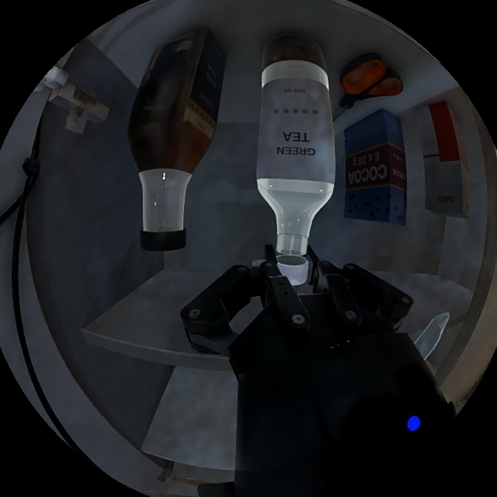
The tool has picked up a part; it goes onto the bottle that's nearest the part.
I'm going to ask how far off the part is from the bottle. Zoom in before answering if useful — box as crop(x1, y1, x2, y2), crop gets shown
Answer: crop(240, 210, 340, 310)
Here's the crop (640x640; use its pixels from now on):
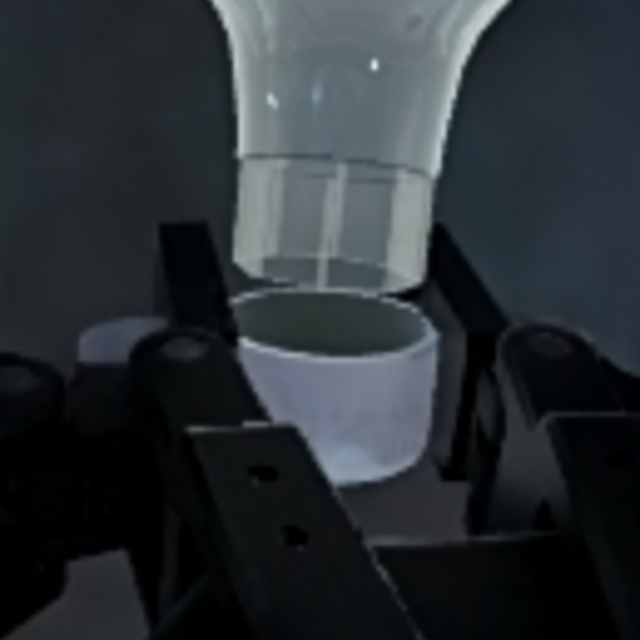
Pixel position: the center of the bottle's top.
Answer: (327, 271)
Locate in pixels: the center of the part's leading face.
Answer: (325, 321)
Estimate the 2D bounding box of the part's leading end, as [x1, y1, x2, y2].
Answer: [210, 287, 440, 361]
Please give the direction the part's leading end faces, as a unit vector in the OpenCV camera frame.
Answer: [0.00, -0.97, -0.26]
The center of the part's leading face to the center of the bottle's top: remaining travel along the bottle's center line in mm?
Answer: 6.5 mm
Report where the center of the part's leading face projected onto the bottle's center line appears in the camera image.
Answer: (321, 320)
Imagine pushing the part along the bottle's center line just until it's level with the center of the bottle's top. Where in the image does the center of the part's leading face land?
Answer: (331, 272)
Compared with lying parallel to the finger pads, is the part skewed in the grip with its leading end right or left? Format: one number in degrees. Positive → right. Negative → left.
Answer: +0.2
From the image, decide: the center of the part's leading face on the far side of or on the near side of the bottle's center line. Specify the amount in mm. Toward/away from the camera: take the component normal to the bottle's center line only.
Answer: Unclear from this view: probably between 9.0 mm to the near side and 6.0 mm to the far side. I'd look again from closer, or from another side.
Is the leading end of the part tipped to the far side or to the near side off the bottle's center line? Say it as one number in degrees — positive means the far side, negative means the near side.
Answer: -5.1
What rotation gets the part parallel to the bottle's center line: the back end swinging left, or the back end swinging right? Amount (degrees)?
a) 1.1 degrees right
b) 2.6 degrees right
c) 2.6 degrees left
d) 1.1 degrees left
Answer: c
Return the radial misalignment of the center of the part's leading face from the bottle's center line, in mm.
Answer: 0.5 mm
